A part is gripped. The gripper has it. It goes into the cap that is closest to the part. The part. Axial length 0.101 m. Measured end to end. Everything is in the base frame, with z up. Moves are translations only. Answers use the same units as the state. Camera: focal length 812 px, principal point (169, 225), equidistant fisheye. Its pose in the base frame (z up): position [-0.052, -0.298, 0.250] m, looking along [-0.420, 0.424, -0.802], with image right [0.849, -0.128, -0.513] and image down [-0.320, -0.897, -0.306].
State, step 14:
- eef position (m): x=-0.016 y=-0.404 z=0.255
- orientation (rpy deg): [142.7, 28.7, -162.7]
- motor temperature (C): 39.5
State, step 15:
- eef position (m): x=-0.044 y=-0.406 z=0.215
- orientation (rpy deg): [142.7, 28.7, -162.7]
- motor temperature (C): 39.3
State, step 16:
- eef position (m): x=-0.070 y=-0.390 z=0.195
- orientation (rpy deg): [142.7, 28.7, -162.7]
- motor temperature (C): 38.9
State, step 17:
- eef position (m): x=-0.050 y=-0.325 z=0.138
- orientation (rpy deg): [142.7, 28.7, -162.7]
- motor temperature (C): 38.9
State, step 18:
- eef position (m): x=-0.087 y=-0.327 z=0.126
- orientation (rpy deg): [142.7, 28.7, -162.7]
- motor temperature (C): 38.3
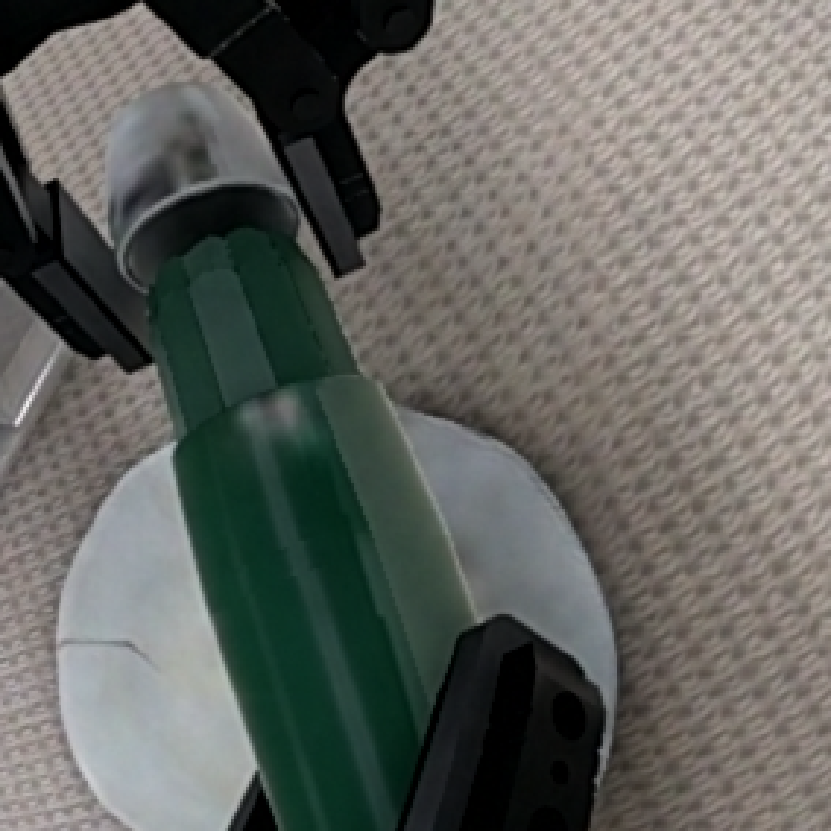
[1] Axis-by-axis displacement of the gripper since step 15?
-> x=-0.043 y=0.079 z=-0.089

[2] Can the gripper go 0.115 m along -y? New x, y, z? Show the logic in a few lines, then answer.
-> Now at x=-0.087 y=-0.327 z=0.126
Move by x=0.000 y=-0.115 z=0.000
x: -0.087 + 0.000 = -0.087
y: -0.327 - 0.115 = -0.442
z: 0.126 + 0.000 = 0.126
=> x=-0.087 y=-0.442 z=0.126
